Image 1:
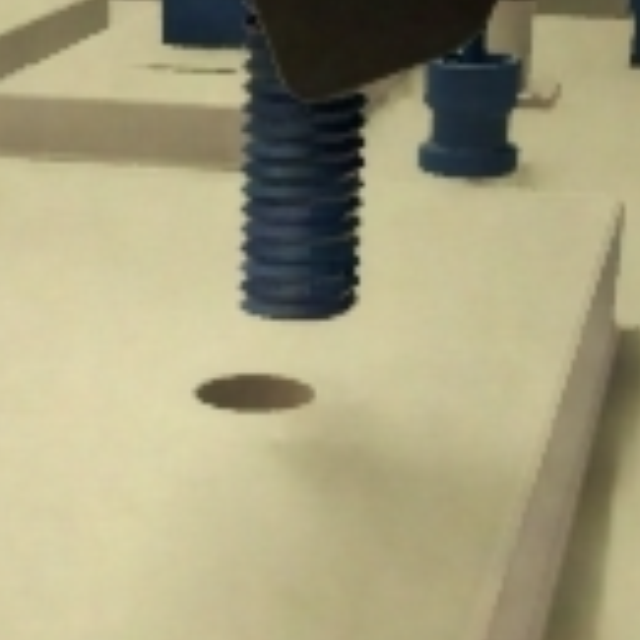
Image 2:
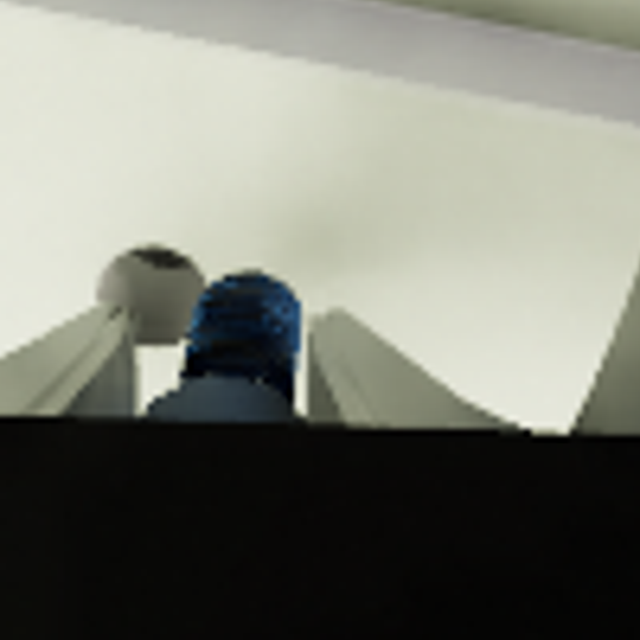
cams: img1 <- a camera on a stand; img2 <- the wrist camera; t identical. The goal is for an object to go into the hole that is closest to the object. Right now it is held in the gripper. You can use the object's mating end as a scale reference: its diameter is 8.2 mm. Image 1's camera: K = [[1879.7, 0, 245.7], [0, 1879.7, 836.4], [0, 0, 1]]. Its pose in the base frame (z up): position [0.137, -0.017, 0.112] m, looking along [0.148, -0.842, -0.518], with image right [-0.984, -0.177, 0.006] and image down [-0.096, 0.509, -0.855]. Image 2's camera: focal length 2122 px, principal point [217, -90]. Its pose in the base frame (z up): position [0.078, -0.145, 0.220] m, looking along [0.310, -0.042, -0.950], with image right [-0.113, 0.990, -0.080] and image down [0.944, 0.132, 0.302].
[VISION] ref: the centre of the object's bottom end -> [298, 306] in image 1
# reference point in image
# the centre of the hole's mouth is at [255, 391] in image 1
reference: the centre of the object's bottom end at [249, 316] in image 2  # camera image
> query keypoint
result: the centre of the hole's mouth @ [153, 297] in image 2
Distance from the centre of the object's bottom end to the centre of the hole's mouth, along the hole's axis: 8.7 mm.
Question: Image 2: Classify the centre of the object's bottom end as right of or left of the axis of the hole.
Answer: Right
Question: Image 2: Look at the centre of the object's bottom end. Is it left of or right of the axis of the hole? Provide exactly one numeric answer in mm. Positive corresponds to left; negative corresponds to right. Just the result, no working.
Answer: -7.6
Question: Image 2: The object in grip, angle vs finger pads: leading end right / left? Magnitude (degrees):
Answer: 4° right
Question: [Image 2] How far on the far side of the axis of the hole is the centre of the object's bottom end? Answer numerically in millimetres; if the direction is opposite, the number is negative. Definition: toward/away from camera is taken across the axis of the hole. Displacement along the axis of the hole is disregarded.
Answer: -4.7
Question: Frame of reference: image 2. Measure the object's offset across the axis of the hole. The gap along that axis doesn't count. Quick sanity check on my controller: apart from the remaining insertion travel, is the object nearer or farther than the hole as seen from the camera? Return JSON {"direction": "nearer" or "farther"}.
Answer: {"direction": "nearer"}
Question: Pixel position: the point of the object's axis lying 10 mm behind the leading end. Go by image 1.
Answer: [302, 155]
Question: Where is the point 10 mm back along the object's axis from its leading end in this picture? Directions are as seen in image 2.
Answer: [237, 382]
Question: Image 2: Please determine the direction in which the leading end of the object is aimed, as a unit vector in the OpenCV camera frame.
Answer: [0.10, -0.29, 0.95]
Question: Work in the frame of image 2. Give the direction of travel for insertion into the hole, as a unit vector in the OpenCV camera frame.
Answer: [0.08, -0.30, 0.95]
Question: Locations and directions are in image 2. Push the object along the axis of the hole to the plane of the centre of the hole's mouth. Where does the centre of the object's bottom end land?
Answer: [256, 263]
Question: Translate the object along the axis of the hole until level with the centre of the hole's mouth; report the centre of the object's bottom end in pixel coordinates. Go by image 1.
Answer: [295, 429]
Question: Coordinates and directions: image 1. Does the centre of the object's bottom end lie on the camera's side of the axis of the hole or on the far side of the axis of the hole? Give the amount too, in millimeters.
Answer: 8.4 mm to the camera's side
